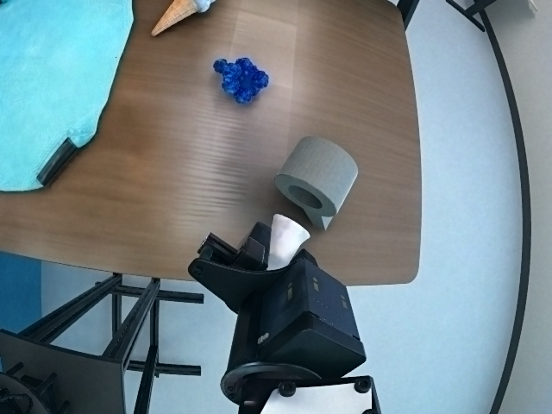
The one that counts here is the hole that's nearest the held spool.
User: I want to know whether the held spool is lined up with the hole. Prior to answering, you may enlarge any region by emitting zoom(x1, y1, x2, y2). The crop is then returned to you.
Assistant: zoom(200, 120, 360, 280)
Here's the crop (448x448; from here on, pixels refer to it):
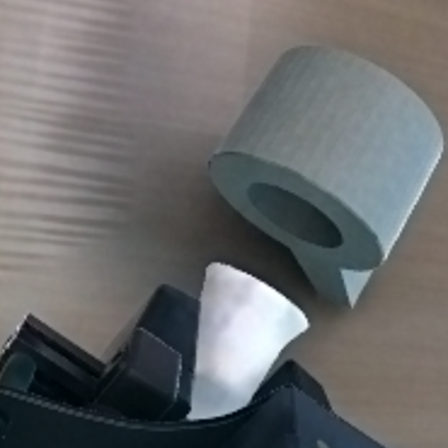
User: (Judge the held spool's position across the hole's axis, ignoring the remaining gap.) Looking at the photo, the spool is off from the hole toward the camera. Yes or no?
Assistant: Yes
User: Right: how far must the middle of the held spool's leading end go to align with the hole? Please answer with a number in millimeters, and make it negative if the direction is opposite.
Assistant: -2.9
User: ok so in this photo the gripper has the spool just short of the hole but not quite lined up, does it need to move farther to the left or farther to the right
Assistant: farther to the left
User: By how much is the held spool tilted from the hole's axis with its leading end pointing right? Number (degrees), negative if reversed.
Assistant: 0
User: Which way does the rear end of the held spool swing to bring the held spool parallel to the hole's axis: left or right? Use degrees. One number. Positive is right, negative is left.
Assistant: 0
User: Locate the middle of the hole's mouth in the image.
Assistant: (293,216)
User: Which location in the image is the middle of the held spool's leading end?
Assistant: (258,295)
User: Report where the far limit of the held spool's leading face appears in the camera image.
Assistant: (252,304)
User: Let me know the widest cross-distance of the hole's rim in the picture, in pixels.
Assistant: 111
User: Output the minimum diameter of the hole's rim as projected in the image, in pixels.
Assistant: 37
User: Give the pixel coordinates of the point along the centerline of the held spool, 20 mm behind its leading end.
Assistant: (217,361)
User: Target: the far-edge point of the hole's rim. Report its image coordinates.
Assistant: (285,231)
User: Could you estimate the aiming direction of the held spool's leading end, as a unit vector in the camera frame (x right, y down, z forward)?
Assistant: [0.53, -0.82, 0.24]
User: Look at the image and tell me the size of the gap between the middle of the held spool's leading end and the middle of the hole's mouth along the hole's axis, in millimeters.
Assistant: 30.9
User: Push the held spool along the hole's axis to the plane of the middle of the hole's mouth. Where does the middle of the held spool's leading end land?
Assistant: (317,197)
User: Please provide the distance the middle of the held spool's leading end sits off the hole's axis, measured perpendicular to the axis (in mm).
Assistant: 22.4
